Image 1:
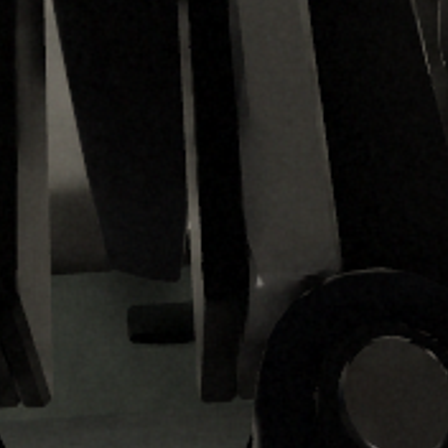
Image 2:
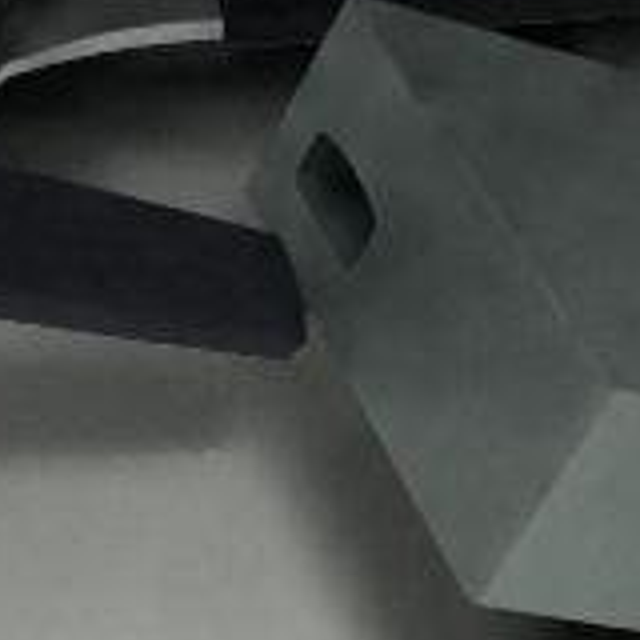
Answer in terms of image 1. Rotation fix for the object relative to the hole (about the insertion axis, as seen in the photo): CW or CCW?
CCW
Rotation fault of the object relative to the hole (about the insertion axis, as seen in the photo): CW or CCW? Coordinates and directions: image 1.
CW
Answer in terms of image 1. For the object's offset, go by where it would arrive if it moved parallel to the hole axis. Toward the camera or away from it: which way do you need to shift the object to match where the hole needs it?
Toward
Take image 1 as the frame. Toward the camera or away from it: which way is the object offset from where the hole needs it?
Away
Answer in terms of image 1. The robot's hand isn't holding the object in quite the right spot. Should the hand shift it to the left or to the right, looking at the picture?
It should shift it to the right.
